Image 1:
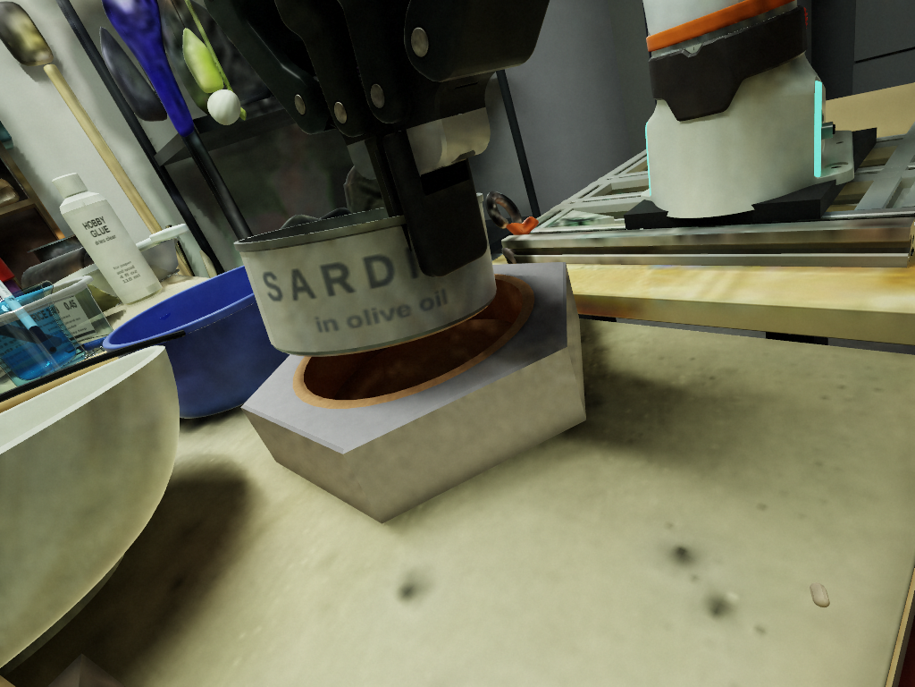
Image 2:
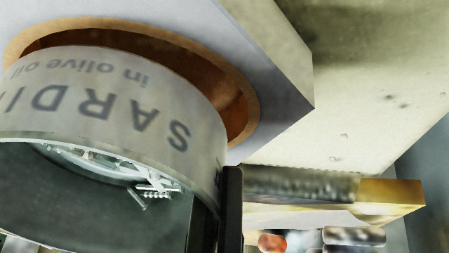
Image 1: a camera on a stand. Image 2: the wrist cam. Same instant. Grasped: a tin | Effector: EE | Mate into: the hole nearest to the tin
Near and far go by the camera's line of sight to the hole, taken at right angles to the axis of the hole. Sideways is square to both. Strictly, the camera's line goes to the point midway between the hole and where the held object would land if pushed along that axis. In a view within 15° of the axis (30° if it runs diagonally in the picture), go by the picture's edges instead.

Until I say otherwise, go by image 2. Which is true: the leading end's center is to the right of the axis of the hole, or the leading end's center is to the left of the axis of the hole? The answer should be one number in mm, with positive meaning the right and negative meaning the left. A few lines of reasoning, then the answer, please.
Leading end at (120, 130), hole at (139, 108)
Gap along the axis ≈ 7.8 mm
Pushed straight in, it lands at (125, 112)
Its miss has a component of 13.1 px to the left
Scale that way ≈ 2.7 px/mm
Offset = 13.1 / 2.7 = 4.9 mm
Answer: -4.9

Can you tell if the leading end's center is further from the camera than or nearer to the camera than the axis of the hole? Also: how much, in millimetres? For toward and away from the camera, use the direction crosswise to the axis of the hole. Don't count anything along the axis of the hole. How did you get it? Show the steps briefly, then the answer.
Image 2: leading end at (120, 130), hole at (139, 108)
Image 1: leading end at (386, 313), hole at (411, 329)
Let g be the gap along the axis, d the offset away from image 2's camera, and s the offset to the right in image 2
s ≈ -4.8 mm
In image 2 it looks 9.5 mm out along the axis: 0.88 g + 0.48 d + 0.01 s = 9.5
In image 1 it looks -6.1 mm across the axis (right is positive): -0.99 d + 0.14 s = -6.1
Solving: g = 7.9 mm, d = 5.5 mm
Answer: further, 5.5 mm

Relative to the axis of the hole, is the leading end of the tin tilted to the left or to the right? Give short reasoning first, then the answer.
Leading end at (120, 130)
30 mm back along its center line: (95, 203)
If it were straight, that would be at (100, 209)
The difference has a component of 6.0 px to the left
At about 3.19 px/mm, that's 6.0 / 3.19 = 1.9 mm
Its back end leans asin(1.9 / 30) = 4° that way, so its leading end points to the right
Answer: right

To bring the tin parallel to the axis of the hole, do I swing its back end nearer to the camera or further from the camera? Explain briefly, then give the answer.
Leading end at (120, 130)
30 mm back along its center line: (95, 203)
If it were straight, that would be at (100, 209)
The difference has a component of 3.5 px nearer to the camera
At about 0.67 px/mm, that's 3.5 / 0.67 = 5.2 mm
Its back end leans asin(5.2 / 30) = 10° that way, so its leading end points further from the camera
Answer: further

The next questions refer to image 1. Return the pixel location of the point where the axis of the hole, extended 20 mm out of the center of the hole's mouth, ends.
(391, 279)

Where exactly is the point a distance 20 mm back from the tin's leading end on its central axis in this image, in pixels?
(373, 259)

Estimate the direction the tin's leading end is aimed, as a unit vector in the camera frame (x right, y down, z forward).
[0.18, 0.93, 0.33]

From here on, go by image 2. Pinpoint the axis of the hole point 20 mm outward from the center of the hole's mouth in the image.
(128, 157)

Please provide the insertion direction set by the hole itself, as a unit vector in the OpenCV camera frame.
[0.08, -0.88, 0.47]

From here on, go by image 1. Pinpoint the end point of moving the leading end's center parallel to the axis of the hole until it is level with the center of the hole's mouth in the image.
(394, 331)

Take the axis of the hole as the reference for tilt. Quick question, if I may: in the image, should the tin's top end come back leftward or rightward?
It should come back 9° leftward.

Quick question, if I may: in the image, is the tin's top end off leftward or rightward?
It is off 9° rightward.

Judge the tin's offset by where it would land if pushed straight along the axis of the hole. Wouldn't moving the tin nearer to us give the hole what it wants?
Yes

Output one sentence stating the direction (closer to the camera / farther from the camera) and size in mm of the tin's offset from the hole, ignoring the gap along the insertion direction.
The tin is 4.2 mm farther from the camera.
